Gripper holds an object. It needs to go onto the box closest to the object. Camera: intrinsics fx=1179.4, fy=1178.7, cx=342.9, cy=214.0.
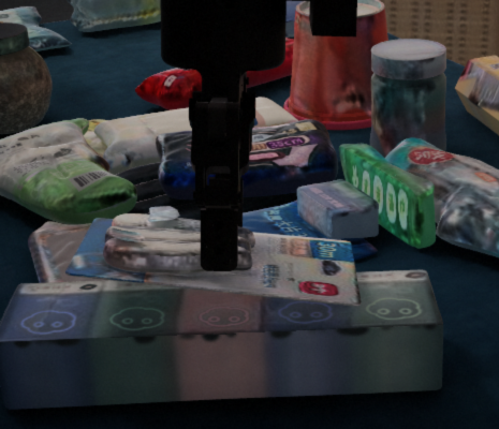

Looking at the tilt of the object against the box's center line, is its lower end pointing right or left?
Left
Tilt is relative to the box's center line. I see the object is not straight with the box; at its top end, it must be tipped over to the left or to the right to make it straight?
It must be tipped to the left.
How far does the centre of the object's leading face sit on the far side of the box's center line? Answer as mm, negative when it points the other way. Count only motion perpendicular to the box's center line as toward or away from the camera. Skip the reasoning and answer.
5.3
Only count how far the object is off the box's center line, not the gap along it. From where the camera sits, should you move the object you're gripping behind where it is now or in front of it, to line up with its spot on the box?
In front
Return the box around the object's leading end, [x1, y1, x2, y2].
[58, 219, 361, 306]
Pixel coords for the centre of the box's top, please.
(221, 302)
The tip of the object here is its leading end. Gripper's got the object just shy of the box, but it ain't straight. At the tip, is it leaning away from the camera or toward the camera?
Toward
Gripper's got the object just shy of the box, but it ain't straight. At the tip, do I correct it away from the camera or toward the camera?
Away
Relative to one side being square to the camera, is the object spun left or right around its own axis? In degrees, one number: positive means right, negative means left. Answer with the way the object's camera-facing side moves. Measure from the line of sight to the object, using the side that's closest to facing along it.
-2
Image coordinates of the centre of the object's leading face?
(218, 259)
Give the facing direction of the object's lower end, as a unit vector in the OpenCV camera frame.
[-0.11, 0.96, 0.26]
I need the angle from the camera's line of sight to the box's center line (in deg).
61°
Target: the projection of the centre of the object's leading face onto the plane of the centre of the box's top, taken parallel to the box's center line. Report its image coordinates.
(221, 299)
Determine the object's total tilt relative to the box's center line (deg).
12°
